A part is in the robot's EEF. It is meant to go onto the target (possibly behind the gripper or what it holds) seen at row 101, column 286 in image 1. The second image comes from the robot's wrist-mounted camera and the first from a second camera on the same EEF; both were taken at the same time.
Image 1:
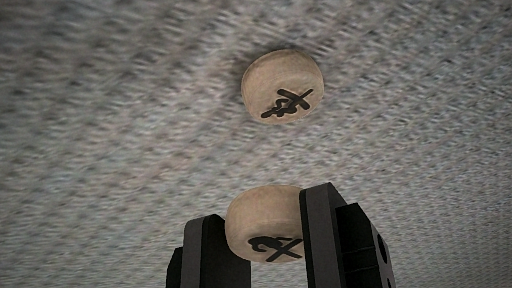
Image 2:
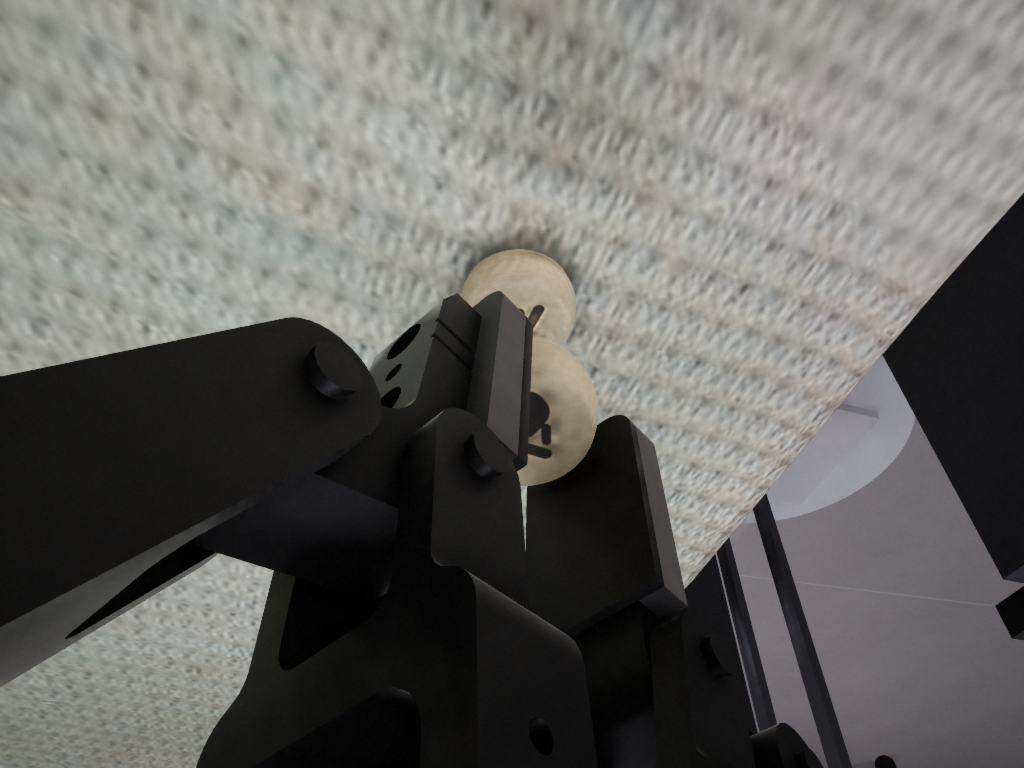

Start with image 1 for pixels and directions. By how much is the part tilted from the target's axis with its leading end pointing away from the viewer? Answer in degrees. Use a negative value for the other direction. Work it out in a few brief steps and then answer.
Leading end at (274, 206)
10 mm back along its center line: (276, 243)
If it were straight, that would be at (284, 242)
The difference has a component of 0.9 px toward the viewer
At about 1.64 px/mm, that's 0.9 / 1.64 = 0.5 mm
Its back end leans asin(0.5 / 10) = 3° that way, so its leading end points away from the viewer
Answer: 3
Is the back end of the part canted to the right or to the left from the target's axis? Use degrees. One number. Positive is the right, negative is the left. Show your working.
Leading end at (274, 206)
10 mm back along its center line: (276, 243)
If it were straight, that would be at (284, 242)
The difference has a component of 7.9 px to the left
At about 4.12 px/mm, that's 7.9 / 4.12 = 1.9 mm
Its back end leans asin(1.9 / 10) = 11° that way, so its leading end points to the right
Answer: -11
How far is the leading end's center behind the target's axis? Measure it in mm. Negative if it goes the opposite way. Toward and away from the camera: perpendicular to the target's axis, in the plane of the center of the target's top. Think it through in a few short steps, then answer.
Image 1: leading end at (274, 206), target at (286, 101)
Image 2: leading end at (521, 393), target at (518, 322)
Let g be the gap along the axis, d the offset away from image 1's camera, and s the offset to the right in image 1
s ≈ -11.9 mm
In image 1 it looks 24.1 mm out along the axis: 0.8 g + 0.61 d + 0.03 s = 24.1
In image 2 it looks 0.1 mm across the axis (right is positive): -0.9 d + 0.44 s = 0.1
Solving: g = 35.1 mm, d = -5.9 mm
Answer: -5.9
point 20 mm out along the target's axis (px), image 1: (305, 155)
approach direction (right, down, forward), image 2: [-0.01, -0.69, 0.72]
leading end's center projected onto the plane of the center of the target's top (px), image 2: (517, 270)
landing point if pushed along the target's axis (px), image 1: (244, 101)
